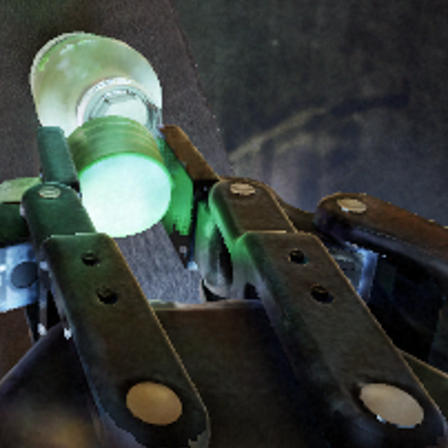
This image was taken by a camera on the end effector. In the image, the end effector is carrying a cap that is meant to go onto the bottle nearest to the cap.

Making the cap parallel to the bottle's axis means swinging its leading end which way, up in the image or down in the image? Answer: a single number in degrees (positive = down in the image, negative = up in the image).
20.2

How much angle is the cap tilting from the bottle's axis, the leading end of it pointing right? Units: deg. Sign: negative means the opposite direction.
-3.1

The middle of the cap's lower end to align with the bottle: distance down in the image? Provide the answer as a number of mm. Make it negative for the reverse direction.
-5.4

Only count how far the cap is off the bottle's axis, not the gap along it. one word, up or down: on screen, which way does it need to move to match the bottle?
up

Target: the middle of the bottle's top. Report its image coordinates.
(129, 130)

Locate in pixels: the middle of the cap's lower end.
(107, 156)

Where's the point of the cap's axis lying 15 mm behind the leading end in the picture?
(119, 190)

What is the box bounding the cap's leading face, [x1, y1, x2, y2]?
[59, 114, 156, 196]

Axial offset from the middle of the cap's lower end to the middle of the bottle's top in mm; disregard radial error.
Hard to tell when looking along the axis: roughly 2 to 21 mm. A side view would settle it.

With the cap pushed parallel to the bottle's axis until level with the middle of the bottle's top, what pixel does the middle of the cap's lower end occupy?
(102, 148)

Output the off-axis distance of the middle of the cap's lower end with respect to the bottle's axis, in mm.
9.2 mm

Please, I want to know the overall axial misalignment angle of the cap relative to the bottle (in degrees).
20.4°
